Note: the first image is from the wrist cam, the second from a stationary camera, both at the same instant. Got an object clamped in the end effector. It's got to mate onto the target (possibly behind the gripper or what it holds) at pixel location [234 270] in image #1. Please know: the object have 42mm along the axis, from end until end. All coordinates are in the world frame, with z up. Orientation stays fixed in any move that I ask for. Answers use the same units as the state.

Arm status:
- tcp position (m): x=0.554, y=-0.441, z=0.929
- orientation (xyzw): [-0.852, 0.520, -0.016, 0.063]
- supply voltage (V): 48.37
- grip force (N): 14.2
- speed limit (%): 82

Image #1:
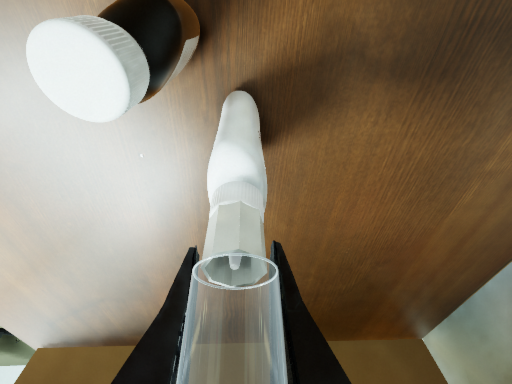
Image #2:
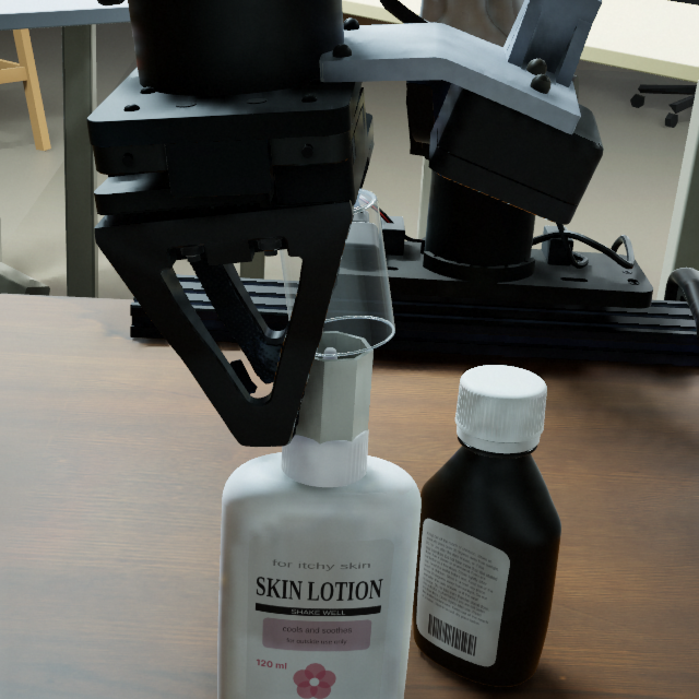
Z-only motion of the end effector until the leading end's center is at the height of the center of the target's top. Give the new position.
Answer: x=0.554, y=-0.441, z=0.926
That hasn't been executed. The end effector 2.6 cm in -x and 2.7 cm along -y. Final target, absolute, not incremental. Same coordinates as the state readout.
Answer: x=0.528, y=-0.468, z=0.929
